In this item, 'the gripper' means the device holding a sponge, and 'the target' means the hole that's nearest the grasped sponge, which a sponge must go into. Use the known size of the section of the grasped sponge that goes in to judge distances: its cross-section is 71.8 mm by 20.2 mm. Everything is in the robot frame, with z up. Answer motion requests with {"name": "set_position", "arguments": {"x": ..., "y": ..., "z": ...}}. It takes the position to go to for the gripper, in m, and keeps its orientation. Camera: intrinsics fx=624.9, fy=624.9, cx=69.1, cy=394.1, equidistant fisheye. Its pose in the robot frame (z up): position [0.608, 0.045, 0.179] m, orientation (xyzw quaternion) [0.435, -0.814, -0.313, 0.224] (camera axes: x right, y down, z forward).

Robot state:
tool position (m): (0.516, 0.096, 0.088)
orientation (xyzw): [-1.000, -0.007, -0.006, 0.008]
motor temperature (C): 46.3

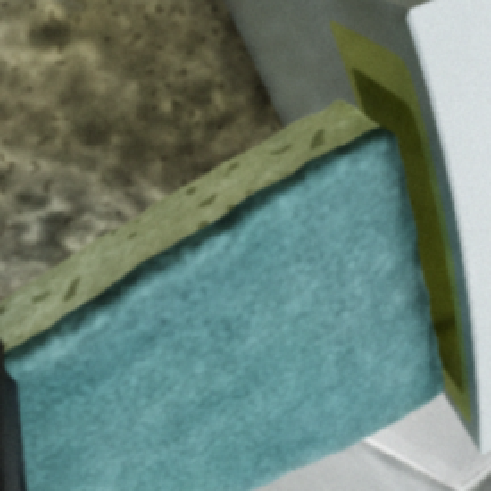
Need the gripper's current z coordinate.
0.088

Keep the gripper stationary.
{"name": "set_position", "arguments": {"x": 0.516, "y": 0.096, "z": 0.088}}
